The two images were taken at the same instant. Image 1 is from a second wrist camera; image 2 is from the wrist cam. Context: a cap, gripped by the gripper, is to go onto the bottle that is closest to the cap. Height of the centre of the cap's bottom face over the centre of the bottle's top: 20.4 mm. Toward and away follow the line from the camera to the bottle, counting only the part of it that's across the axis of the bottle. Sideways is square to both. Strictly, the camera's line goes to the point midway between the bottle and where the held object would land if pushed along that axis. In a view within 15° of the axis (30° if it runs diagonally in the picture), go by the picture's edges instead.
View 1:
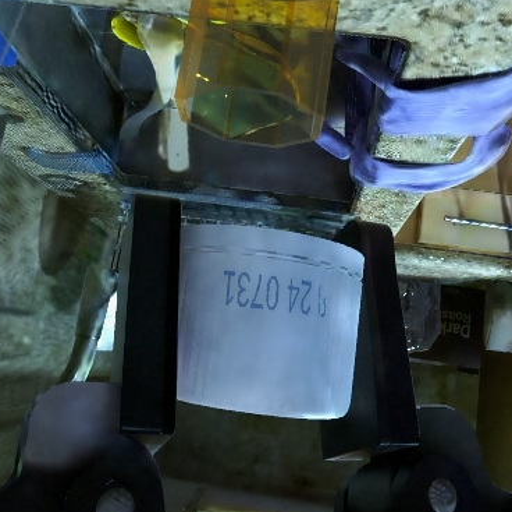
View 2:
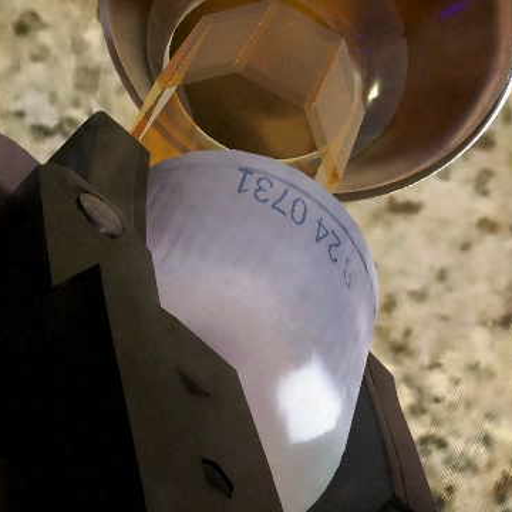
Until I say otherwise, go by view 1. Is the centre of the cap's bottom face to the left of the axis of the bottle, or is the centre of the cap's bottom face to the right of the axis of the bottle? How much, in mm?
6.3 mm right
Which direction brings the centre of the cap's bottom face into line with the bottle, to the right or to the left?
left
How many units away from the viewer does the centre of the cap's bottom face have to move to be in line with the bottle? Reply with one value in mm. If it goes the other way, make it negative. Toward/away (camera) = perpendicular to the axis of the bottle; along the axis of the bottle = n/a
-1.3
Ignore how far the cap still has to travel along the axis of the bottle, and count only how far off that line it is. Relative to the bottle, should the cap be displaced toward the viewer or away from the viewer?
Toward the viewer
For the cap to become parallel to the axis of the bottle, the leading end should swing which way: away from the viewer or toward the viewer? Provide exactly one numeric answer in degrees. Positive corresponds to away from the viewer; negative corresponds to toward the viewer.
+1.0
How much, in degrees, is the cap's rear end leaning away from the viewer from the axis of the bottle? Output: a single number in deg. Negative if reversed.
+1.0
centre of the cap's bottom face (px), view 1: (269, 246)
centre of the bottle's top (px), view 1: (249, 119)
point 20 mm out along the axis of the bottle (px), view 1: (230, 237)
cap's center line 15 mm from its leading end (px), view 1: (256, 340)
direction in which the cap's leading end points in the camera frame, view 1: [0.13, -0.97, 0.20]
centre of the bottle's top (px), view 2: (228, 164)
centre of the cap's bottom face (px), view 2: (231, 283)
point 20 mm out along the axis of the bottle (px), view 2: (186, 241)
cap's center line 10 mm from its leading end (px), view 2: (209, 333)
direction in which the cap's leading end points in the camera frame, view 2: [0.27, -0.43, 0.86]
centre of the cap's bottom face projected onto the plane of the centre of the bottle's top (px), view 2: (269, 200)
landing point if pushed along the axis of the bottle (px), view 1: (286, 128)
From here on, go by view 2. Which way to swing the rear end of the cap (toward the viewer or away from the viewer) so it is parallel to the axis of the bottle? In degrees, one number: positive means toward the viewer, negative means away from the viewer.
+1.1
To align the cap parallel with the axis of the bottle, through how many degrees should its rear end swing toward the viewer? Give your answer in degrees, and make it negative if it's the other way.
+1.1
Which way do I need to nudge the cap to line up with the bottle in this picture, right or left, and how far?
Left, 6.2 mm
